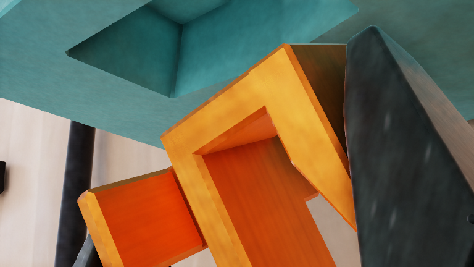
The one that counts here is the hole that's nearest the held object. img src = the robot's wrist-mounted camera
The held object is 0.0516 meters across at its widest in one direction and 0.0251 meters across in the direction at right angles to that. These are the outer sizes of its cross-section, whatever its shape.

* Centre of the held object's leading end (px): (211,125)
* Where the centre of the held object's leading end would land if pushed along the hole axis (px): (219,35)
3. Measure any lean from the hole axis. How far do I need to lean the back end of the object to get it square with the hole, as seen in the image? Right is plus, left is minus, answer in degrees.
-29.9°
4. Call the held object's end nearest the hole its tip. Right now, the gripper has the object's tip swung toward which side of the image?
Left
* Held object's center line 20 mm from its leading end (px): (262,236)
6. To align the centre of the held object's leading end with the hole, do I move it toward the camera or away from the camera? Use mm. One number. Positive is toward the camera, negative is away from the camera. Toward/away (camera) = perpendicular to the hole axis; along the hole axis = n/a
-2.7
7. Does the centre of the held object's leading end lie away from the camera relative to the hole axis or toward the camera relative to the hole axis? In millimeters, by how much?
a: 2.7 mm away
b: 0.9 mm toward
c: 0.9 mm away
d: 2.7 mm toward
d
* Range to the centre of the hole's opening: 9.3 cm
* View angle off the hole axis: 61.8°
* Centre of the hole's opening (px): (204,41)
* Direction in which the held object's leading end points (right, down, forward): [-0.42, -0.89, 0.17]
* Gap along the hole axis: 16.9 mm
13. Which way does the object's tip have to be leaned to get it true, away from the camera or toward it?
Away
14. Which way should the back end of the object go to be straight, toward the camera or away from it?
Toward the camera, by 4.6°.
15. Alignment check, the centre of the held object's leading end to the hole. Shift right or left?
Left
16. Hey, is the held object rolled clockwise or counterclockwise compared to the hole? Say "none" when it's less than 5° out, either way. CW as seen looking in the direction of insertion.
none
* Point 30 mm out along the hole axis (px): (186,204)
